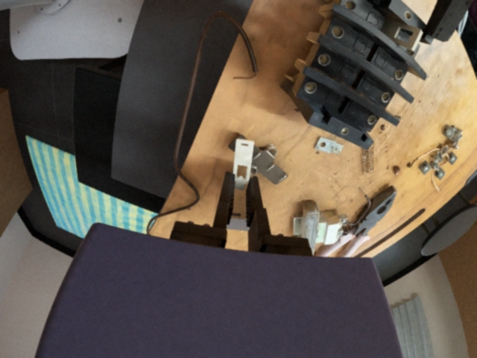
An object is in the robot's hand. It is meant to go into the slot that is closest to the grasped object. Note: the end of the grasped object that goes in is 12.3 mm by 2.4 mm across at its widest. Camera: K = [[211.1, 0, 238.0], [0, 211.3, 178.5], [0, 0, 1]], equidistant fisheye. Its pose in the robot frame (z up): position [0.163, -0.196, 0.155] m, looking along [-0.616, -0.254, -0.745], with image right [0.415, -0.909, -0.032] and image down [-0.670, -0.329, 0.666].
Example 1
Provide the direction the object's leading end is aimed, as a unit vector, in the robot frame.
[-0.91, -0.32, 0.25]
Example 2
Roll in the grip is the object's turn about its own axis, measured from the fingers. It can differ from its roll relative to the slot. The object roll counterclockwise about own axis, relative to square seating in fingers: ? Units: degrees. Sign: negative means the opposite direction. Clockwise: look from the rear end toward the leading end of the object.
-13
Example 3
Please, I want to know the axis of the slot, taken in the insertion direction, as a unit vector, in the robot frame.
[-0.95, -0.31, 0.00]
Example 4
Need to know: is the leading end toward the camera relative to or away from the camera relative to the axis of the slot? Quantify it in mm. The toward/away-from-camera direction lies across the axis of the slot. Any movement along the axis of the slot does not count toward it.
away, 9.5 mm
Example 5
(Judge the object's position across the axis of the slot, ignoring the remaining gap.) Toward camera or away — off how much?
9.5 mm away from the camera.
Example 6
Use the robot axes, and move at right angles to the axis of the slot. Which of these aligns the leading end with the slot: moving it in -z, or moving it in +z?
+z
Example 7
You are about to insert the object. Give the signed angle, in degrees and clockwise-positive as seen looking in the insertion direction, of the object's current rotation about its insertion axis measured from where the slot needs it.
+12°
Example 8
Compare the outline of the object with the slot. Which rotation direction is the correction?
Counterclockwise
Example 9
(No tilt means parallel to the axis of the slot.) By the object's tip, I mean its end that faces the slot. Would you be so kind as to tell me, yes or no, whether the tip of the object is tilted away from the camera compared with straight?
No
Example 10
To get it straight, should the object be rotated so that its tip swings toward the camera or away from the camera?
Away from the camera
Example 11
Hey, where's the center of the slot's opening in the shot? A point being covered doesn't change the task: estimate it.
(232, 214)
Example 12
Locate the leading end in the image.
(239, 189)
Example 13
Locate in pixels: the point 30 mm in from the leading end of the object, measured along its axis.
(243, 152)
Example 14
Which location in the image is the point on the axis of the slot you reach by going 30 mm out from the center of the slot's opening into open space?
(236, 187)
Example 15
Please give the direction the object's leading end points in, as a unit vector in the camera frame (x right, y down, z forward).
[-0.09, 0.88, 0.46]
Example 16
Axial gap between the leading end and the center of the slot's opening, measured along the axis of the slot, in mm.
19.8 mm
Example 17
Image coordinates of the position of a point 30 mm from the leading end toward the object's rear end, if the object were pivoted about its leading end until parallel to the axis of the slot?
(244, 157)
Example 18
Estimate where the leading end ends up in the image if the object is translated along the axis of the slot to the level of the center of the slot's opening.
(237, 205)
